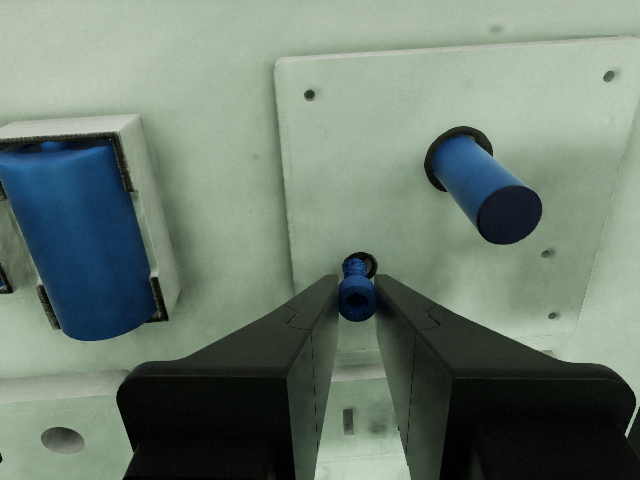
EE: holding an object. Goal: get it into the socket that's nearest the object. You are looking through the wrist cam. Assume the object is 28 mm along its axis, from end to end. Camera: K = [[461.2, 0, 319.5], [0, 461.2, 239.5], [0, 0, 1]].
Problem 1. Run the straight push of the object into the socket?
Not yet. Tilt the object's rear end 3° to the right and 10° away from the viewer, pivoting on its leading end. Shift the object 2 mm to the right and 1 mm away from the viewer. Then slide it straight in.
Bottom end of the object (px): x=354, y=268
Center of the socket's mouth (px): x=359, y=267
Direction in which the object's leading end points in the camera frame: [0.05, -0.33, 0.94]
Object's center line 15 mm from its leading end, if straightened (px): x=360, y=292
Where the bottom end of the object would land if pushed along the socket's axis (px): x=354, y=266
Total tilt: 11°
